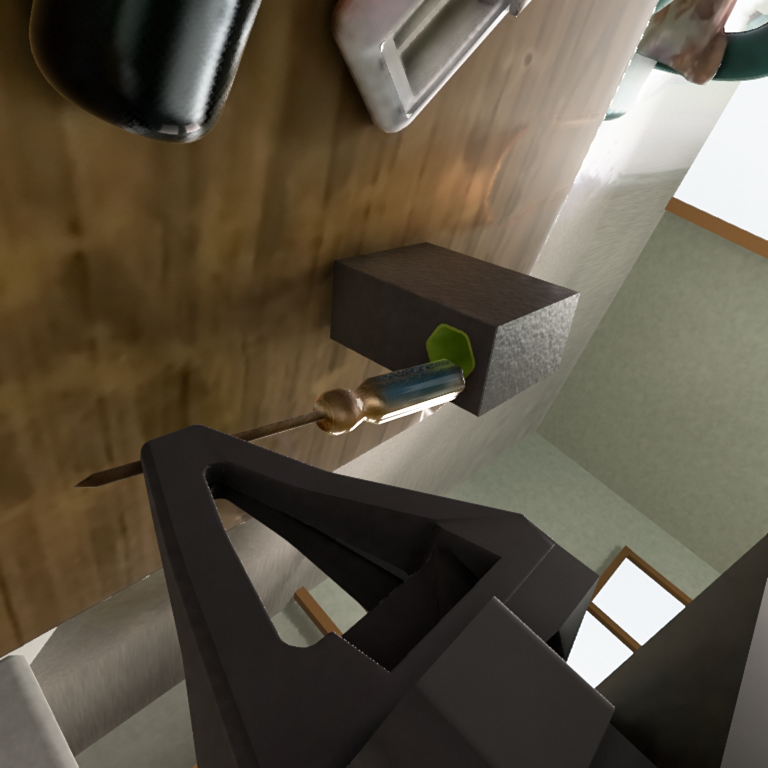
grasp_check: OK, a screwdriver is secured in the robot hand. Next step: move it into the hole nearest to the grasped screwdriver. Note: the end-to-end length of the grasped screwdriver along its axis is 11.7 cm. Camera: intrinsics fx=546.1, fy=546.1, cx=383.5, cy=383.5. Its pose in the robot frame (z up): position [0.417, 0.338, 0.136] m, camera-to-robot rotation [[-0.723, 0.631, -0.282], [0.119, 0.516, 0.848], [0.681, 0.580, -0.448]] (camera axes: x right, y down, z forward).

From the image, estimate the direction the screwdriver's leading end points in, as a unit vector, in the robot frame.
[-0.83, 0.55, 0.08]
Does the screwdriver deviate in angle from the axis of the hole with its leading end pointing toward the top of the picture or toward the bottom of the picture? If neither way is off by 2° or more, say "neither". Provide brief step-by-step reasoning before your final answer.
Leading end at (454, 377)
50 mm back along its center line: (340, 410)
If it were straight, that would be at (345, 429)
The difference has a component of 19.7 px toward the top of the picture
At about 3.62 px/mm, that's 19.7 / 3.62 = 5.4 mm
Its tail end leans asin(5.4 / 50) = 6° that way, so its leading end points toward the bottom of the picture
Final answer: down
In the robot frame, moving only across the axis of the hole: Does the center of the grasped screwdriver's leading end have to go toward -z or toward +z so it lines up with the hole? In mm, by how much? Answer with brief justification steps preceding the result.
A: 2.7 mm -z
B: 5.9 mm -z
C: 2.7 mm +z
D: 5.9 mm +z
Move toward the bottom of the picture ≈ -7.7 mm, along [0.28, 0.50, 0.82]
Move further from the camera ≈ -0.7 mm, along [0.40, 0.71, -0.57]
z: -7.7 × 0.82 + -0.7 × -0.57 = -5.9 mm
Final answer: B
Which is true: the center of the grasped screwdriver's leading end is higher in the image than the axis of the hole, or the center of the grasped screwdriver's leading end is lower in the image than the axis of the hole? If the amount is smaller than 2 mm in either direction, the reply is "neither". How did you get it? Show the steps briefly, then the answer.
Leading end at (454, 377), hole at (449, 354)
Gap along the axis ≈ 2.0 mm
Pushed straight in, it lands at (457, 375)
Its miss has a component of 22.8 px toward the bottom of the picture
Scale that way ≈ 2.95 px/mm
Offset = 22.8 / 2.95 = 7.7 mm
Final answer: lower
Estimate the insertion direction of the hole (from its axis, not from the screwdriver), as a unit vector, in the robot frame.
[-0.87, 0.49, 0.00]
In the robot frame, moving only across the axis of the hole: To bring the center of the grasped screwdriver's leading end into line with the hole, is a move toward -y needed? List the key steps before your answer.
Move toward the bottom of the picture ≈ -7.7 mm, along [0.28, 0.50, 0.82]
Move further from the camera ≈ -0.7 mm, along [0.40, 0.71, -0.57]
y: -7.7 × 0.5 + -0.7 × 0.71 = -4.3 mm
Final answer: yes
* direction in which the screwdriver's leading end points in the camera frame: [0.72, -0.19, 0.67]
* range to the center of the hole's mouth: 18.7 cm
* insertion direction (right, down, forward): [0.69, -0.30, 0.66]
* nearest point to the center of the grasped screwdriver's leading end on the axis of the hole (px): (446, 355)
